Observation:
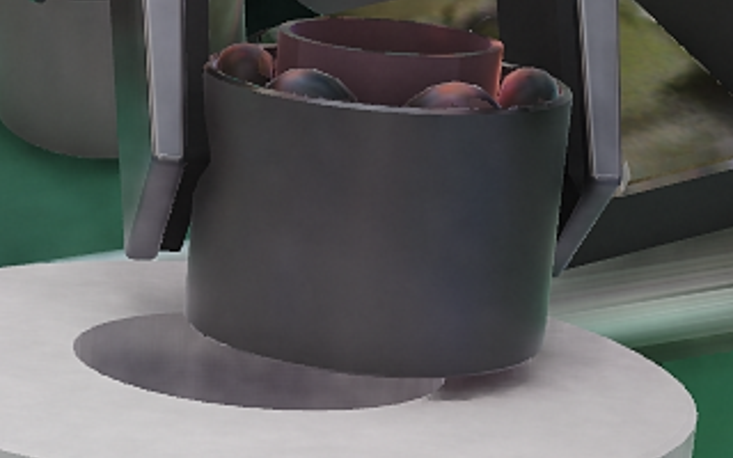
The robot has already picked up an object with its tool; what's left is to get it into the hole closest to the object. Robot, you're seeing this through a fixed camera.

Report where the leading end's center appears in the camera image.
x=362, y=327

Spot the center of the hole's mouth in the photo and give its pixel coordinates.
x=258, y=358

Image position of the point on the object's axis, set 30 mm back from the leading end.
x=385, y=92

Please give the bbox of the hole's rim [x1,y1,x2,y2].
[73, 311, 444, 411]

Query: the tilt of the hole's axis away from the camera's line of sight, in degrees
75°

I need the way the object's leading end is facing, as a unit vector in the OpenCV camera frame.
[-0.06, 0.96, 0.28]

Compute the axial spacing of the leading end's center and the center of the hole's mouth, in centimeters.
0.27 cm

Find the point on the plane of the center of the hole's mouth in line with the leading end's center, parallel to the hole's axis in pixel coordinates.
x=360, y=348

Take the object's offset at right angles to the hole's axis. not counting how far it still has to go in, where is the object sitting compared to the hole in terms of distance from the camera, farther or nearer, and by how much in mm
farther, 9.4 mm

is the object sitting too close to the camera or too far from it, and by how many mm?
too far from the camera, 9.4 mm

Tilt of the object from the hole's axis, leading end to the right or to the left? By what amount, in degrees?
0°

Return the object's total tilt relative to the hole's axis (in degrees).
1°
